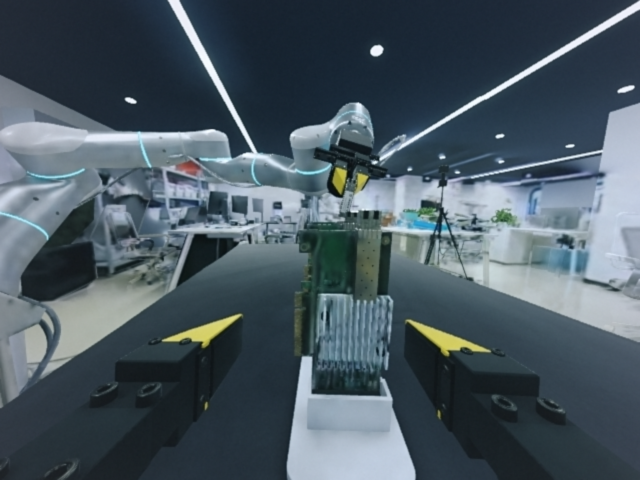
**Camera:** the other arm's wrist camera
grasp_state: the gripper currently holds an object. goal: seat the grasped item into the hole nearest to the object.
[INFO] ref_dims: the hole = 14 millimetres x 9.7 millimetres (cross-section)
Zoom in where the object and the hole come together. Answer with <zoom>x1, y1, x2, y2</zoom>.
<zoom>310, 160, 410, 260</zoom>
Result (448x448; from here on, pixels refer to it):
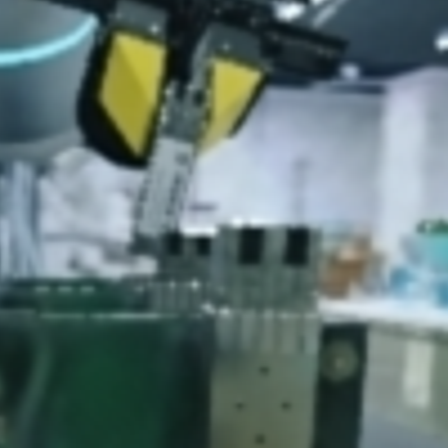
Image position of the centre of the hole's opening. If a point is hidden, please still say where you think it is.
(148,273)
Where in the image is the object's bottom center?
(146,259)
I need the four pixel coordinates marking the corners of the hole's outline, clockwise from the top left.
(124,272), (168,273), (172,274), (127,273)
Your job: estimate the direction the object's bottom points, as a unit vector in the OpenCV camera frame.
[-0.25, 0.96, -0.12]
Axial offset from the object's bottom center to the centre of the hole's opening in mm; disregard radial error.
4.4 mm
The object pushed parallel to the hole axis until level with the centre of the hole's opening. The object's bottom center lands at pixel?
(146,273)
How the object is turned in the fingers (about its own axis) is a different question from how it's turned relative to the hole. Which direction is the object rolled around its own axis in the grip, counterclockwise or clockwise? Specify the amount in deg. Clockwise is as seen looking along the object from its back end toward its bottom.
Unclear from this view: probably between 8° clockwise and 40° counterclockwise. I'd look again from closer, or from another side.
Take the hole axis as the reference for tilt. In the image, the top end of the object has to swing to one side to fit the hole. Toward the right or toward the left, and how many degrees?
Toward the left, 12°
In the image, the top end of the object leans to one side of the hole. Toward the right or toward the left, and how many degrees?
Toward the right, 12°
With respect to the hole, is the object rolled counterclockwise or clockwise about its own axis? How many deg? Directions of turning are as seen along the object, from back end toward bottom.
Can't tell exactly from this view: somewhere between 36° clockwise and 12° counterclockwise. I'd look again from closer, or from another side.
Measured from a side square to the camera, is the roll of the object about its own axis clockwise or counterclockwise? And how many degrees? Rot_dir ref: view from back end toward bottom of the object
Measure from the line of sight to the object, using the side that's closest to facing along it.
Can't tell exactly from this view: somewhere between 1° counterclockwise and 49° counterclockwise. I'd look again from closer, or from another side.
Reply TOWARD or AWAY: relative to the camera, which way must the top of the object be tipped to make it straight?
TOWARD
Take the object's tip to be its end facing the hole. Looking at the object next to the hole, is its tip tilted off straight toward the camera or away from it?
Its tip is tilted off toward the camera.
